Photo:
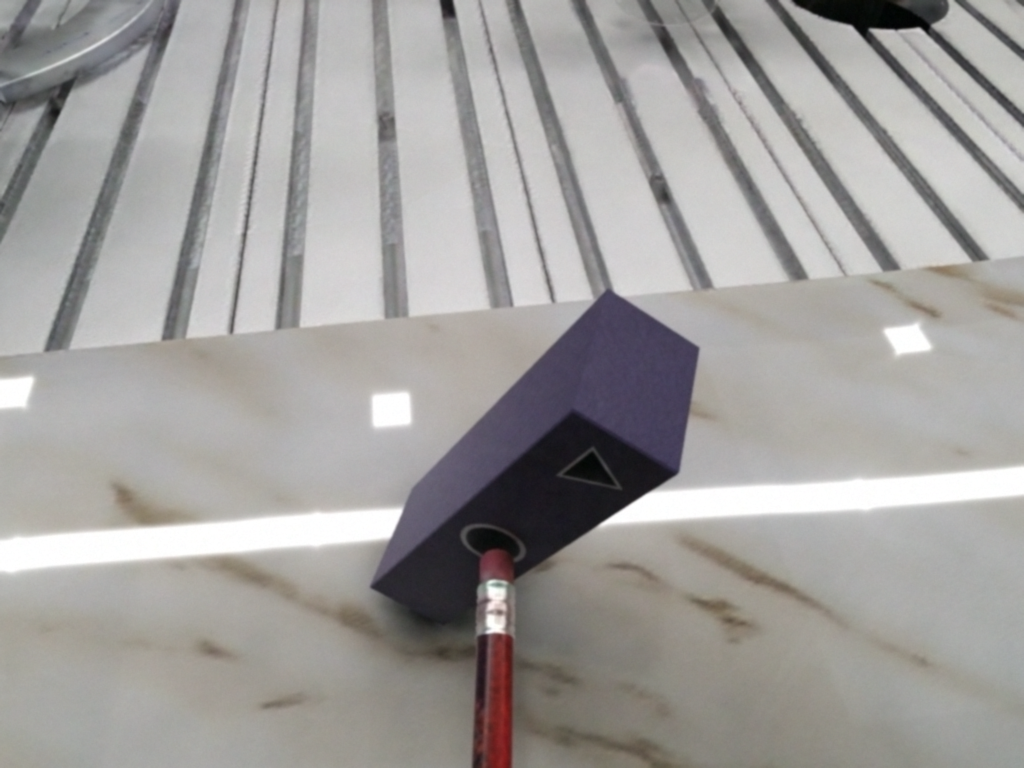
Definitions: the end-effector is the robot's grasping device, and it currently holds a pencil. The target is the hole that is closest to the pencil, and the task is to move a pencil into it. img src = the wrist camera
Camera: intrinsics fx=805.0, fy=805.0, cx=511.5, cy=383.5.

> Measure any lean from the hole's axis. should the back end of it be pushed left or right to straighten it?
left

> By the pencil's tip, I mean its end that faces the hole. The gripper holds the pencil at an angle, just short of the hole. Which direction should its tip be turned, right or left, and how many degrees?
Right, 14 degrees

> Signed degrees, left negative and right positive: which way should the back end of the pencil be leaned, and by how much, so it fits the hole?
-14°

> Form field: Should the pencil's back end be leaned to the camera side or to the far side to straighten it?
The back end should be leaned 3° to the far side.

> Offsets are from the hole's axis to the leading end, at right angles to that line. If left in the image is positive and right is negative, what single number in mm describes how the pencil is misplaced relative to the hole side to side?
-1.7 mm

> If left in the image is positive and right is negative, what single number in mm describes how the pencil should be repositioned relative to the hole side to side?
+1.7 mm

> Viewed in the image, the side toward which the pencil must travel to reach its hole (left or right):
Left

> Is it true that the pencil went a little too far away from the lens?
No

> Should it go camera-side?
No.
